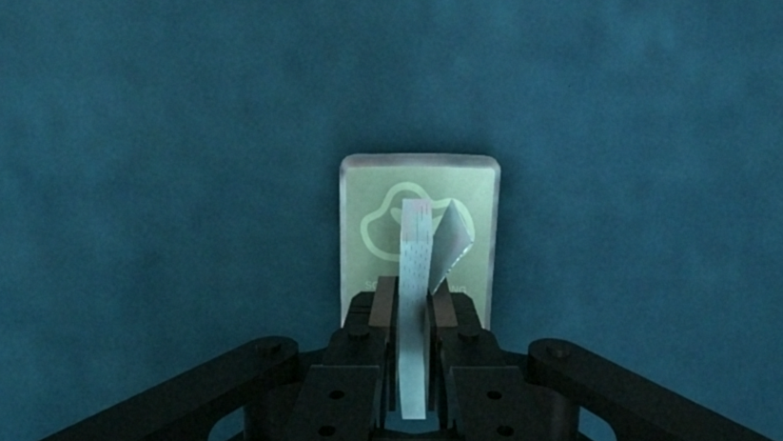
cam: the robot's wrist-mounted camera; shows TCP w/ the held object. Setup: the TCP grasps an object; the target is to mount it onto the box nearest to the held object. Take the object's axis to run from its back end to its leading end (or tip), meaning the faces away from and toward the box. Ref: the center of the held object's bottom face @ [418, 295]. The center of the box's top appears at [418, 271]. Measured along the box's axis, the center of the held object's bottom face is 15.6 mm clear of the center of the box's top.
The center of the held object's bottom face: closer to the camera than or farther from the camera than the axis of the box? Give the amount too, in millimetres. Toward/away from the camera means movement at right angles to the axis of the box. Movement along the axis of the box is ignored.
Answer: Farther, 2.3 mm
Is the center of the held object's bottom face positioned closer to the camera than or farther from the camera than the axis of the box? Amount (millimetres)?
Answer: Farther, 2.3 mm
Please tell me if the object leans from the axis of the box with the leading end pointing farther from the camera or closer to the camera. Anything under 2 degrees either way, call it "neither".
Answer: Closer
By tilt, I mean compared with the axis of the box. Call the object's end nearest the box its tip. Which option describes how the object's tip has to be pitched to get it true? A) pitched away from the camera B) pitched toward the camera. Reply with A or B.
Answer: A
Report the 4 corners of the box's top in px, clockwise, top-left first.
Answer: [344, 164], [495, 167], [485, 369], [346, 367]
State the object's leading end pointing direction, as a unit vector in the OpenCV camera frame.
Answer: [-0.02, -0.56, 0.83]
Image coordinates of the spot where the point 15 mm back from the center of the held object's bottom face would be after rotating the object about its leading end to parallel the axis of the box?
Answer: [419, 315]
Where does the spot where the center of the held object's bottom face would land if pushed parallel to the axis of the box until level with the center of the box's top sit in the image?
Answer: [418, 277]
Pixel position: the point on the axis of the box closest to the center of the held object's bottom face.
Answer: [418, 288]
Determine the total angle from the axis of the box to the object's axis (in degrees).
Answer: 22 degrees
